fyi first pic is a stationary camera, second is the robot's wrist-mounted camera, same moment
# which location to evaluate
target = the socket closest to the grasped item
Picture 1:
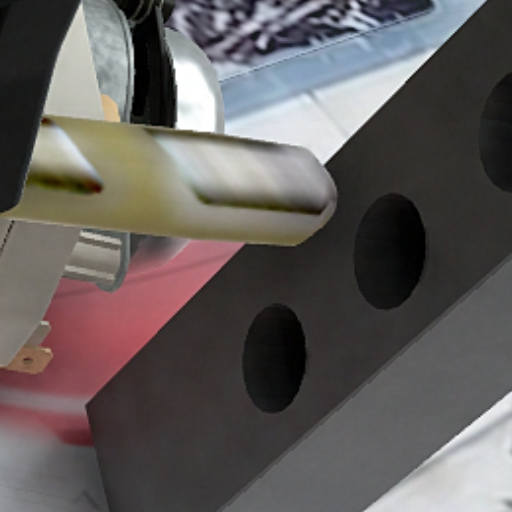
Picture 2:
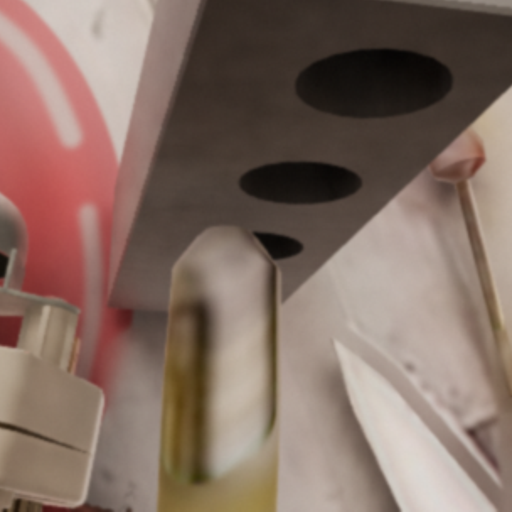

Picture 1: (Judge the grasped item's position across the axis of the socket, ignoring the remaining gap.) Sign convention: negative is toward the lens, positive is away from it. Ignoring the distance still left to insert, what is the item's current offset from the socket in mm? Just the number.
7
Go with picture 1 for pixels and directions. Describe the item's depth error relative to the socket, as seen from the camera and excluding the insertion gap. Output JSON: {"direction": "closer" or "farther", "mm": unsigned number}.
{"direction": "farther", "mm": 7}
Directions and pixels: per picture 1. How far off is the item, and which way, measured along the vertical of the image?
6 mm toward the top
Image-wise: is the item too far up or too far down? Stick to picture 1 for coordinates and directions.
Too far up
